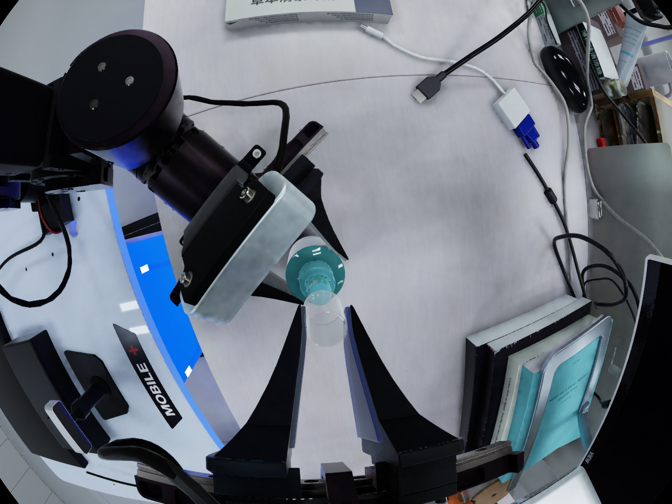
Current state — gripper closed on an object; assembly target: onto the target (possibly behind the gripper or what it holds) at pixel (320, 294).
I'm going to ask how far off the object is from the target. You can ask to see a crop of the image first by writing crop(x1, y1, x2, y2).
crop(270, 260, 370, 360)
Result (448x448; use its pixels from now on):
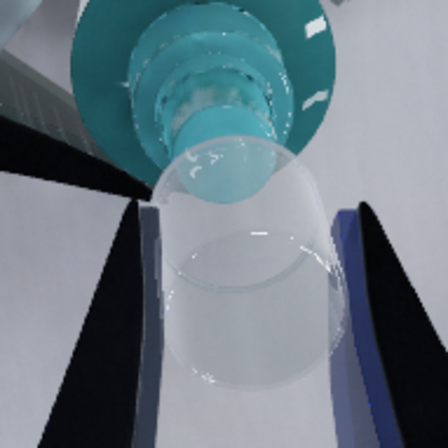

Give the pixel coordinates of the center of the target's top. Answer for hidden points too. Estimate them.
[224, 156]

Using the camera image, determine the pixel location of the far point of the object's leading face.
[251, 289]

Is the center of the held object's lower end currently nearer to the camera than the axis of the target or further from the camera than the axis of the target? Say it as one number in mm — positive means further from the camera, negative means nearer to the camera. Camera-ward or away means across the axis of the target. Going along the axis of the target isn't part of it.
-0.4

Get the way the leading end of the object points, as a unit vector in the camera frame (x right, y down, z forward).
[-0.13, -0.22, 0.97]

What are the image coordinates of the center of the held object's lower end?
[235, 215]

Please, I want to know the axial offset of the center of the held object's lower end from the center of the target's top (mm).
22.8 mm

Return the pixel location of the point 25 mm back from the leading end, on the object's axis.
[255, 314]

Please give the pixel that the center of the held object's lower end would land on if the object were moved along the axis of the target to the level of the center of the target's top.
[223, 153]

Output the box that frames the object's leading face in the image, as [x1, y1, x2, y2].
[149, 134, 320, 291]

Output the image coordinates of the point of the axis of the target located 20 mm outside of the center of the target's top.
[235, 209]

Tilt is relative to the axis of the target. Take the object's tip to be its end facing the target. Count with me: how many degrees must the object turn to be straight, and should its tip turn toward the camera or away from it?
2 degrees, away from the camera.

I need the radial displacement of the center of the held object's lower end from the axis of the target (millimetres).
0.4 mm
